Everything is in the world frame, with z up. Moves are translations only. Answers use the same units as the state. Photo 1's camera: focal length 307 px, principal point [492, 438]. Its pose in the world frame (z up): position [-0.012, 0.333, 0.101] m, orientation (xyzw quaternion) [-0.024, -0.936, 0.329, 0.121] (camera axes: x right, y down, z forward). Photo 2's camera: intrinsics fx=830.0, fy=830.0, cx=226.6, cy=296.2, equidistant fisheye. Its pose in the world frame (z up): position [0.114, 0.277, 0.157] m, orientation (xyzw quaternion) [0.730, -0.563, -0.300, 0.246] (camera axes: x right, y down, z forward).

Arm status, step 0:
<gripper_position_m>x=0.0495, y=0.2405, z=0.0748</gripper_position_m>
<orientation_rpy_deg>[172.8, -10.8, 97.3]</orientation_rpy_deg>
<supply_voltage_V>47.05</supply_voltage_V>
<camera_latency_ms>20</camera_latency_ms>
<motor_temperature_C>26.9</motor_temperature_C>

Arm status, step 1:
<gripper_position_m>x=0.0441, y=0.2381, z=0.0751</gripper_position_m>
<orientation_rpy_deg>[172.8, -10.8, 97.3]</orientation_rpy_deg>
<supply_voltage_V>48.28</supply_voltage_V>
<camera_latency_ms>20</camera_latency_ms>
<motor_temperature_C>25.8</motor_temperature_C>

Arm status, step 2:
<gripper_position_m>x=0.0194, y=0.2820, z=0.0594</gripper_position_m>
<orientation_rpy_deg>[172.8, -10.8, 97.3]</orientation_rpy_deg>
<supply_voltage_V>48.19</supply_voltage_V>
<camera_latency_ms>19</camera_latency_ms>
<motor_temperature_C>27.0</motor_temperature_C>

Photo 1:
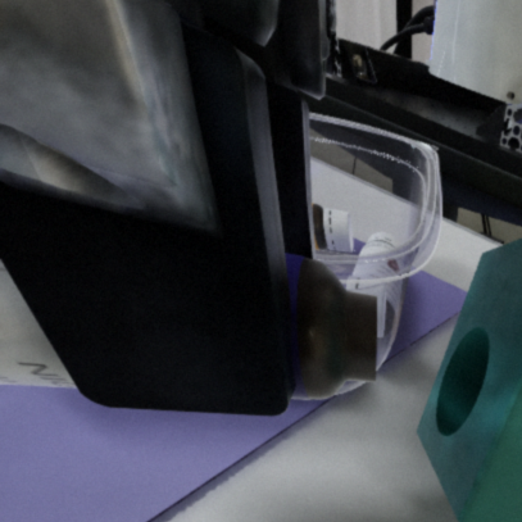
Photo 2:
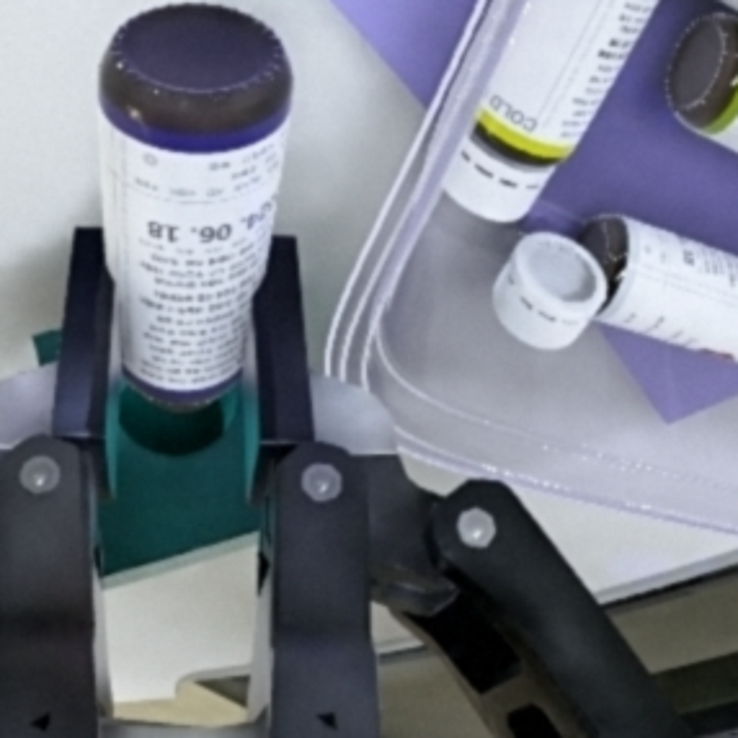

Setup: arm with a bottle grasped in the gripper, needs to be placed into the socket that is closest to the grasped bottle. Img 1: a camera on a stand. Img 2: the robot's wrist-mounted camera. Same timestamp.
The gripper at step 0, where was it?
x=0.0495, y=0.2405, z=0.0748

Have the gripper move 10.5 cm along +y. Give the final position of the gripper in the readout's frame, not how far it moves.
x=0.0194, y=0.3870, z=0.0594

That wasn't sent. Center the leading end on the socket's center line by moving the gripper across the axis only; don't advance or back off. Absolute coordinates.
x=0.0200, y=0.2825, z=0.0576

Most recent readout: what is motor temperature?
27.0 C
